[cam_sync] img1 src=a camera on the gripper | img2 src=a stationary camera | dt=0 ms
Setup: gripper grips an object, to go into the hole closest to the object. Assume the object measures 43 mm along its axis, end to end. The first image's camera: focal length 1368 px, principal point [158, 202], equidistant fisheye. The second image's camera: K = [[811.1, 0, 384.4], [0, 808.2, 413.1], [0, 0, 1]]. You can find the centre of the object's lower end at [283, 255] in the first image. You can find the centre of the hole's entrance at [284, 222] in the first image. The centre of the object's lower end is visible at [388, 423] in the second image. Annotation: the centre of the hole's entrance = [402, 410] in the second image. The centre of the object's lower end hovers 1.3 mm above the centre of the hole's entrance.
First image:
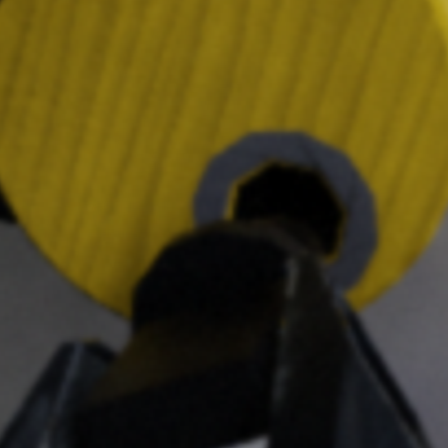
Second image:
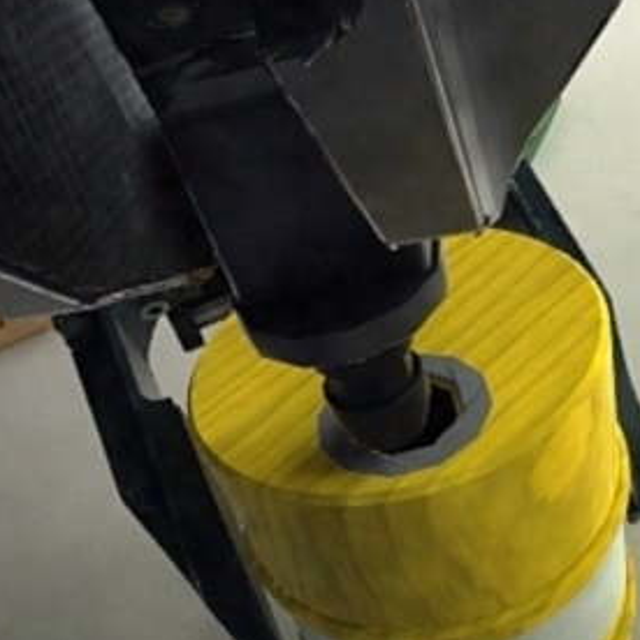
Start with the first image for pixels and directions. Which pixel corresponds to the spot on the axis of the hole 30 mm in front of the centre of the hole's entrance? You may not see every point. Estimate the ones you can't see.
[214, 318]
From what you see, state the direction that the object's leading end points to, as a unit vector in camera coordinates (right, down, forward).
[0.31, -0.32, 0.90]
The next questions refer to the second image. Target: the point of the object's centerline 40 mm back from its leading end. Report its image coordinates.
[280, 109]
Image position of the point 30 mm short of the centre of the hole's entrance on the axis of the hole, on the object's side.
[337, 197]
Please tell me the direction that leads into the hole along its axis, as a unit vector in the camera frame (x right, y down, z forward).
[0.24, 0.72, 0.65]
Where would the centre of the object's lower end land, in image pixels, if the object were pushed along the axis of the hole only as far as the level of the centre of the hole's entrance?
[391, 430]
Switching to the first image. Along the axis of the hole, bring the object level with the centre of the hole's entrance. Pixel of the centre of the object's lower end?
[285, 251]
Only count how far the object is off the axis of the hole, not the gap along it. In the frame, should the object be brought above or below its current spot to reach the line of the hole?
Above
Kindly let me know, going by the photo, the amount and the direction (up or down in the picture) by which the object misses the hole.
Down, 3.6 mm
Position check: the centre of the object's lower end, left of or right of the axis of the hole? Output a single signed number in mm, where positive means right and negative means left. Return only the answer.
+0.3
